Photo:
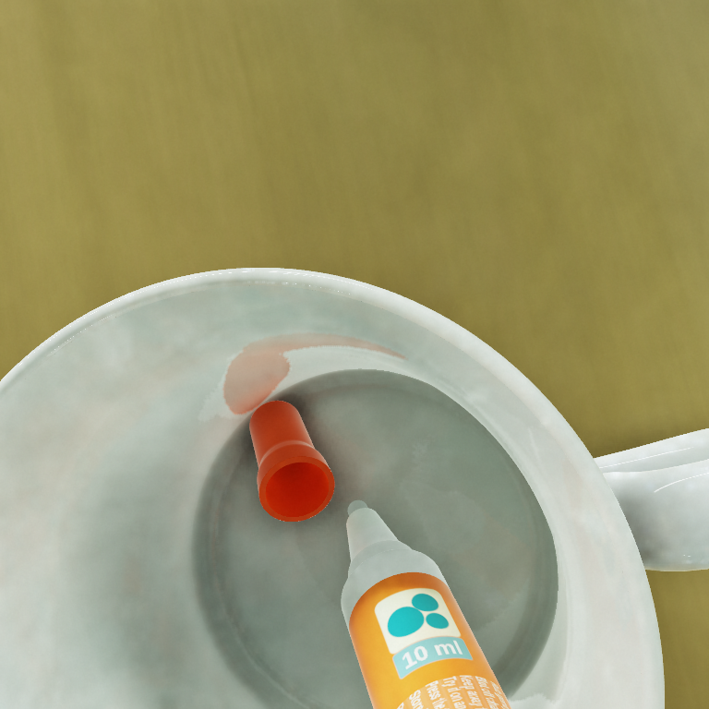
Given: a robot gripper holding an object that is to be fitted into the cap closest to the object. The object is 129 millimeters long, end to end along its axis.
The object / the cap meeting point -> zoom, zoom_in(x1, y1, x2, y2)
zoom_in(210, 390, 470, 650)
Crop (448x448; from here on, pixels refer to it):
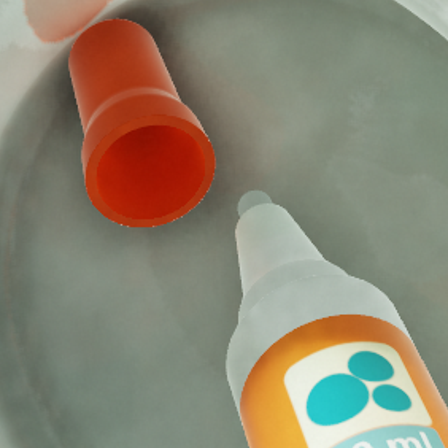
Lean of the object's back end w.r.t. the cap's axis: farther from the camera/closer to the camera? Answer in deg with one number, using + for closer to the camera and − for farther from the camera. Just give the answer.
3
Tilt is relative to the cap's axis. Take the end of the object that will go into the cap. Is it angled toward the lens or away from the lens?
Away from the lens
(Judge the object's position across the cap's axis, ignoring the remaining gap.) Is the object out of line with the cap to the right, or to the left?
right
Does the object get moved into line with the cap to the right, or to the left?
left
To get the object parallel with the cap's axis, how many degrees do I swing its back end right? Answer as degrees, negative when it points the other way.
1
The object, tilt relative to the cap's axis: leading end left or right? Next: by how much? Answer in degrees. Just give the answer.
right, 1°
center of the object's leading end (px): (252, 201)
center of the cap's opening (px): (151, 172)
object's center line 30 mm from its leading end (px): (330, 389)
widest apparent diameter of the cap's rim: 111 px
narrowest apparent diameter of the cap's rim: 90 px
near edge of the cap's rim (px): (133, 129)
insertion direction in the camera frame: [-0.26, -0.40, 0.88]
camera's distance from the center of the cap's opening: 15.2 cm
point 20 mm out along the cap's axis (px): (188, 282)
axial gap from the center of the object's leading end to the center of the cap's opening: 12 mm
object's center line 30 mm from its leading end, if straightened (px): (340, 398)
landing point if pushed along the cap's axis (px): (226, 143)
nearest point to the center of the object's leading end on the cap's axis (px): (171, 233)
